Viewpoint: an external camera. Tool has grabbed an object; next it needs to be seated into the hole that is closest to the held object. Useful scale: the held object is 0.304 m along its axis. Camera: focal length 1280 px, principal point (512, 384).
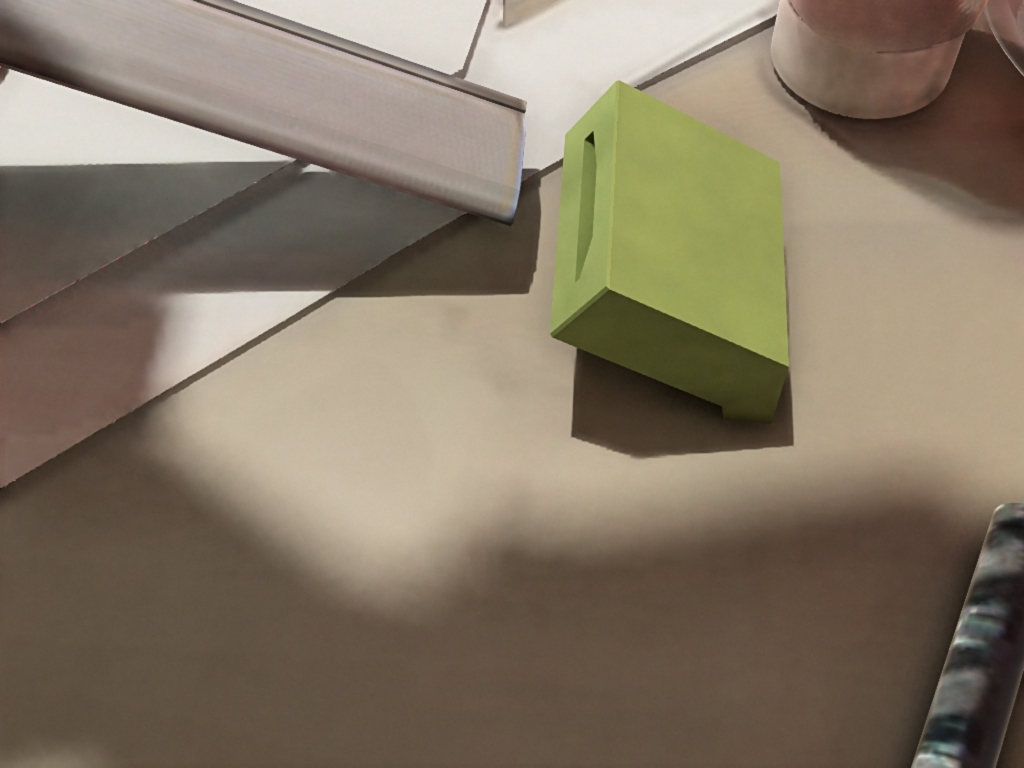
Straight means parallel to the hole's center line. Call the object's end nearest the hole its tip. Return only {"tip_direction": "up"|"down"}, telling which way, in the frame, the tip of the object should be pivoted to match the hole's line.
{"tip_direction": "down"}
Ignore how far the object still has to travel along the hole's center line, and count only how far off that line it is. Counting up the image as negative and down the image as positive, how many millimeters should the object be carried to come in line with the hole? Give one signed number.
+1.7 mm
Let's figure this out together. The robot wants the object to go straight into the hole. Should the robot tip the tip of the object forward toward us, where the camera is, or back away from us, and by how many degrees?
Back away from us, 7 degrees.
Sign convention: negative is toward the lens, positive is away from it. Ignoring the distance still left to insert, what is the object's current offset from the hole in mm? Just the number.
30.0
